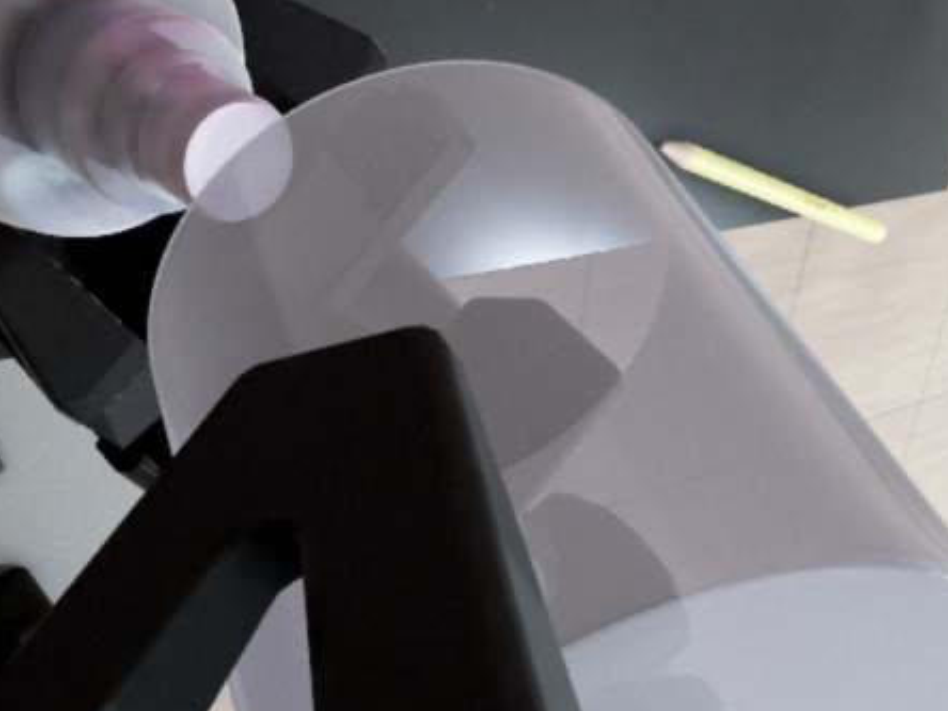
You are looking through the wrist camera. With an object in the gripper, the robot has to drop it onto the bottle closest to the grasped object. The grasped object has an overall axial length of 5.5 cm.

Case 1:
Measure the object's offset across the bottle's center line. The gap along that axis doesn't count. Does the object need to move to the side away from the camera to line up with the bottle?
No
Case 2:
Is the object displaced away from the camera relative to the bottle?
Yes
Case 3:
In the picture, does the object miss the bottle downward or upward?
It misses downward in the picture.
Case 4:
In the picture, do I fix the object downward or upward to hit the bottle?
Fix it upward in the picture.
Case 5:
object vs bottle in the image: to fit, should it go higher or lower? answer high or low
high
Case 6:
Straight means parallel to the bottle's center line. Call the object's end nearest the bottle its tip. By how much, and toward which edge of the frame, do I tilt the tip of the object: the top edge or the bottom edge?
20° toward the bottom edge
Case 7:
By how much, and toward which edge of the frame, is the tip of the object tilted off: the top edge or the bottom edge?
20° toward the top edge
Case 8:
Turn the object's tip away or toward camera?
toward
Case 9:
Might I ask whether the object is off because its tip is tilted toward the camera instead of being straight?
No
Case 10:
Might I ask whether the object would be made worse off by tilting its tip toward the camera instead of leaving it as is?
No
